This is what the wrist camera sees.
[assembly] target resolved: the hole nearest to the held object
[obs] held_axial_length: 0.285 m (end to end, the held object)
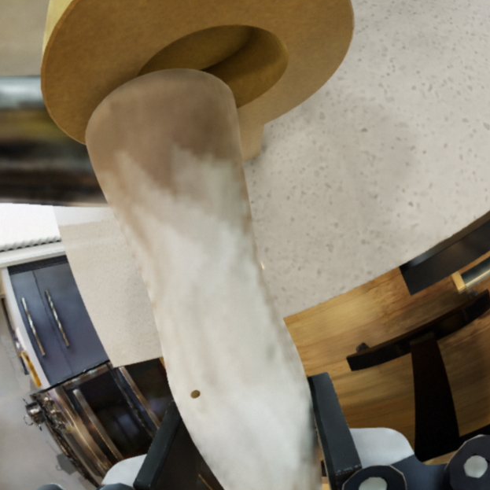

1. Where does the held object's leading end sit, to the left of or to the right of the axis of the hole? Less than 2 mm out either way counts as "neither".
Left
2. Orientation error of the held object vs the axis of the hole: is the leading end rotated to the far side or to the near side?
Near side
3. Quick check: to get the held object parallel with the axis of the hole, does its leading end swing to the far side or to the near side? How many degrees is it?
2° to the far side
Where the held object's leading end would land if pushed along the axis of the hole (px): (153, 104)
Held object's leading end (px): (154, 109)
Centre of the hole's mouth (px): (210, 82)
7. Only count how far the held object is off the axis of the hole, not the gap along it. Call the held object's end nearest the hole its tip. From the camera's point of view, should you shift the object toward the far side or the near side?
The near side
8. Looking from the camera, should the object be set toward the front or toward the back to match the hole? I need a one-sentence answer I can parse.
It should be set toward the front.
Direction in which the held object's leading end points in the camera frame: [-0.30, -0.95, 0.00]
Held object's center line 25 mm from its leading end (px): (175, 180)
